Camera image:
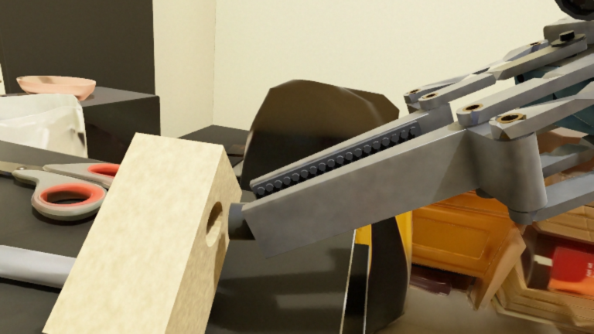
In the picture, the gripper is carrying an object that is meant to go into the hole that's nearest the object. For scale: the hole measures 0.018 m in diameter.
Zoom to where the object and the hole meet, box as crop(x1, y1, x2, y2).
crop(170, 180, 270, 280)
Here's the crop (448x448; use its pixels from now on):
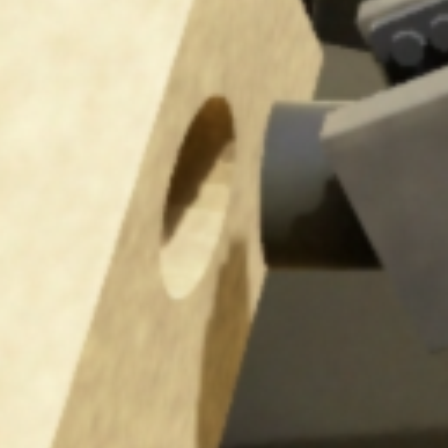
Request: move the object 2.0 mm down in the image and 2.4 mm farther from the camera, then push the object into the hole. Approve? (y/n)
No. That move goes the wrong way. Tilt the object's tail end 8.7 deg down in the image and 5.2 deg closer to the camera, pivoting on its leading end. Shift the object 2.0 mm down in the image and 2.4 mm closer to the camera. Then slide it straight in.
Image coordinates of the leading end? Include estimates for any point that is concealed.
x=274, y=184
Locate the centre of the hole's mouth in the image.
x=200, y=195
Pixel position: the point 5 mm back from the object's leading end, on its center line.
x=330, y=185
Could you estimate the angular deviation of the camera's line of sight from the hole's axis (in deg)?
72.9
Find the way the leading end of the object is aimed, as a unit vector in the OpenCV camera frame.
[-1.00, -0.02, -0.03]
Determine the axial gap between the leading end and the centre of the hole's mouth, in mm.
5.8
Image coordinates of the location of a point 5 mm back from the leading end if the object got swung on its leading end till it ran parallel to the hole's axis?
x=328, y=193
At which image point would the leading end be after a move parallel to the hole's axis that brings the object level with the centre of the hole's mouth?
x=212, y=174
